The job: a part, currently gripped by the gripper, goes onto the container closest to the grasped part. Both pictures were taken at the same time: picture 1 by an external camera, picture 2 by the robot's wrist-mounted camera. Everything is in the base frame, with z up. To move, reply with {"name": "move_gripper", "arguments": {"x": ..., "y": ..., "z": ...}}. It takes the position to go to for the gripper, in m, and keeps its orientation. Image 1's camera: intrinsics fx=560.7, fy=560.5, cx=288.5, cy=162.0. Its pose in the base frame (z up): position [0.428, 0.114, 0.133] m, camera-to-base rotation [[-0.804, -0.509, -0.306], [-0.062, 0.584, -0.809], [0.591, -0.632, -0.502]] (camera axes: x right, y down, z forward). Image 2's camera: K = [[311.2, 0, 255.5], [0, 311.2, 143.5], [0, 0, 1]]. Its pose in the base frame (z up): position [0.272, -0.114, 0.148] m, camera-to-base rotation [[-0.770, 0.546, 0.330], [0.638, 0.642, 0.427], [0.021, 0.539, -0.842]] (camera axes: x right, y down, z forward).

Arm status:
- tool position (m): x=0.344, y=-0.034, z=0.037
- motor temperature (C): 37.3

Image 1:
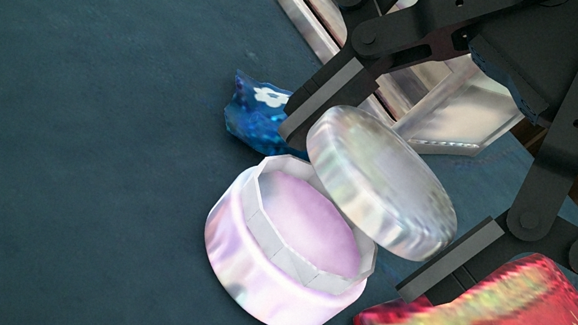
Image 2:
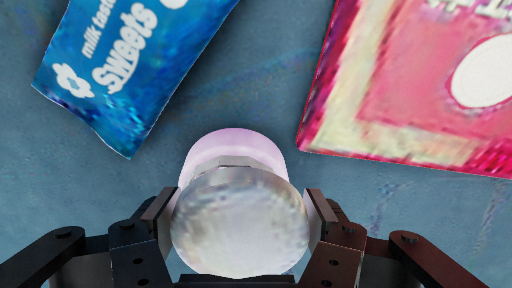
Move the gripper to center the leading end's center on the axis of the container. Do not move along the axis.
{"name": "move_gripper", "arguments": {"x": 0.353, "y": -0.030, "z": 0.037}}
